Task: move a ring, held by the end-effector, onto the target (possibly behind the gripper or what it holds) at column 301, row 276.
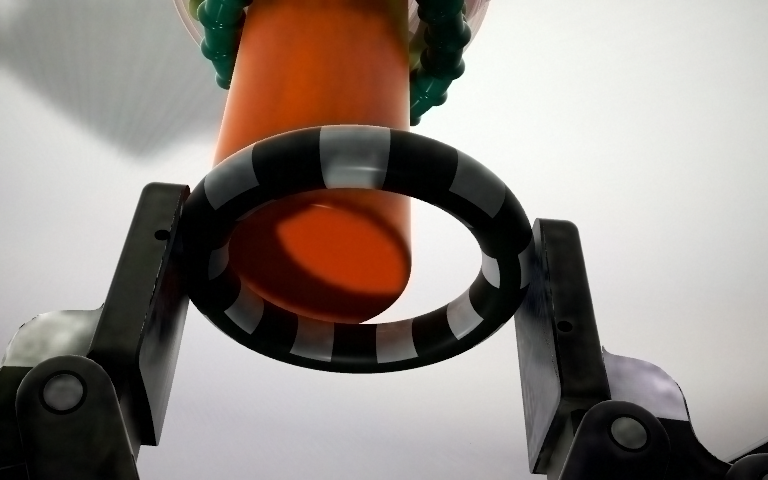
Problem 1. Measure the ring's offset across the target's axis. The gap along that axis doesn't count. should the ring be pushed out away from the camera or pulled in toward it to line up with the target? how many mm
pushed out away from the camera, 13.7 mm
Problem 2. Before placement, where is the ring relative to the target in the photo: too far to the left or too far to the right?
It's too far to the right.
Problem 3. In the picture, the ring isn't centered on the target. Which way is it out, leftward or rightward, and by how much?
Rightward, 9.1 mm
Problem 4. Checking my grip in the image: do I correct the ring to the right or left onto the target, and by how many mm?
Left, 9.1 mm
